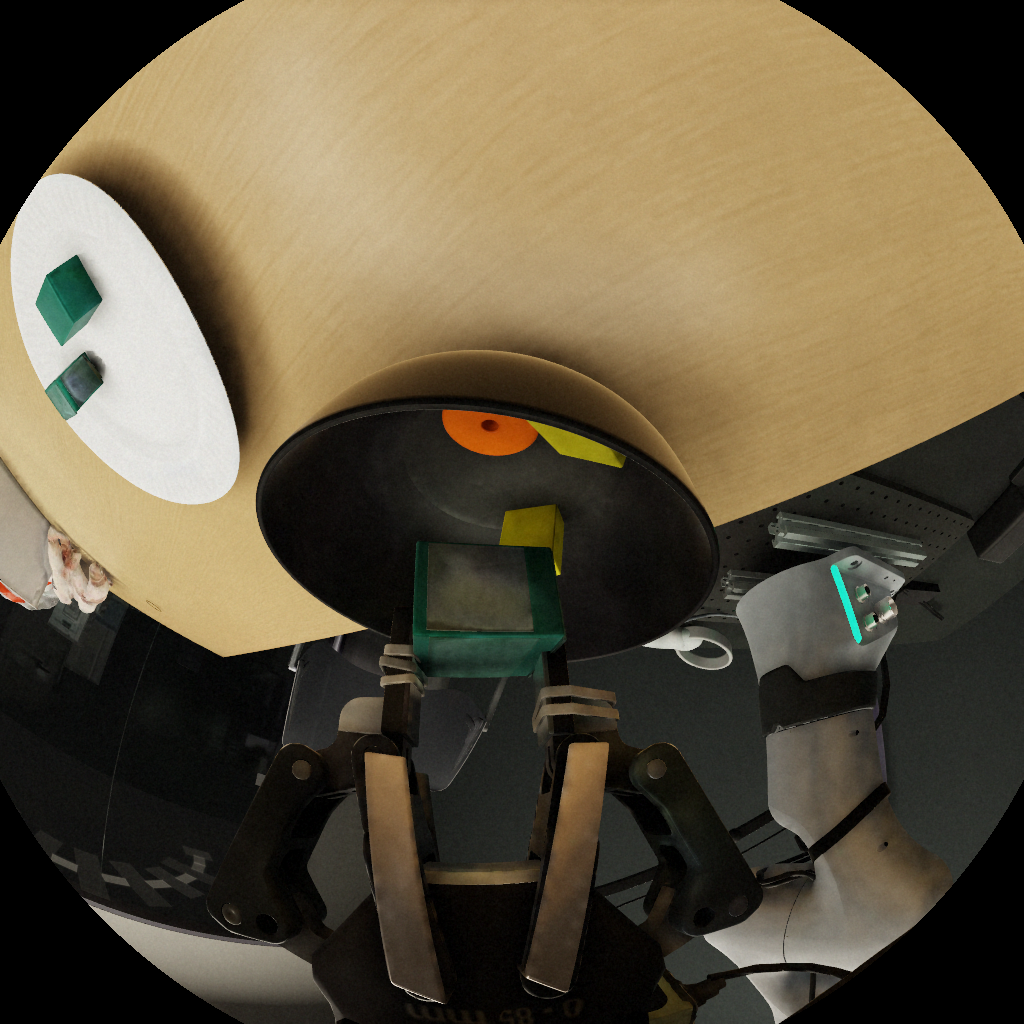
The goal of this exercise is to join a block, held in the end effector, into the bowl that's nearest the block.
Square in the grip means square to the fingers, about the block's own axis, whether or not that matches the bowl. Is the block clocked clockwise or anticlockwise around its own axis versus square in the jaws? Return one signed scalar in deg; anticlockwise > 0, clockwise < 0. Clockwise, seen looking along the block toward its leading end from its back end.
-8
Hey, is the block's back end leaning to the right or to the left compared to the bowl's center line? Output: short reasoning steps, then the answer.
Leading end at (476, 576)
20 mm back along its center line: (479, 637)
If it were straight, that would be at (466, 637)
The difference has a component of 12.6 px to the right
At about 3.49 px/mm, that's 12.6 / 3.49 = 3.6 mm
Its back end leans asin(3.6 / 20) = 10° that way, so its leading end points to the left
Answer: right
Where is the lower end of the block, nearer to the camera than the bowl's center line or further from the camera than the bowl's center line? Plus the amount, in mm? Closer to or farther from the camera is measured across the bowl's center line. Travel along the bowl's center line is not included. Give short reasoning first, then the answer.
Leading end at (476, 576), bowl at (477, 593)
Gap along the axis ≈ 5.7 mm
Pushed straight in, it lands at (479, 561)
Its miss has a component of 32.2 px nearer to the camera
Scale that way ≈ 1.34 px/mm
Offset = 32.2 / 1.34 = 24.0 mm
Answer: 24.0 mm nearer
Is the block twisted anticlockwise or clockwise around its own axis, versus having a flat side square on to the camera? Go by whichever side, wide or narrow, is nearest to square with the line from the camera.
clockwise
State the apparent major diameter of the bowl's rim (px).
452
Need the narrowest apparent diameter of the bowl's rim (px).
243
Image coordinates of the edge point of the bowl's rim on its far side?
(466, 656)
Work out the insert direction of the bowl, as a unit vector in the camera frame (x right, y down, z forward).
[0.10, -0.78, 0.61]
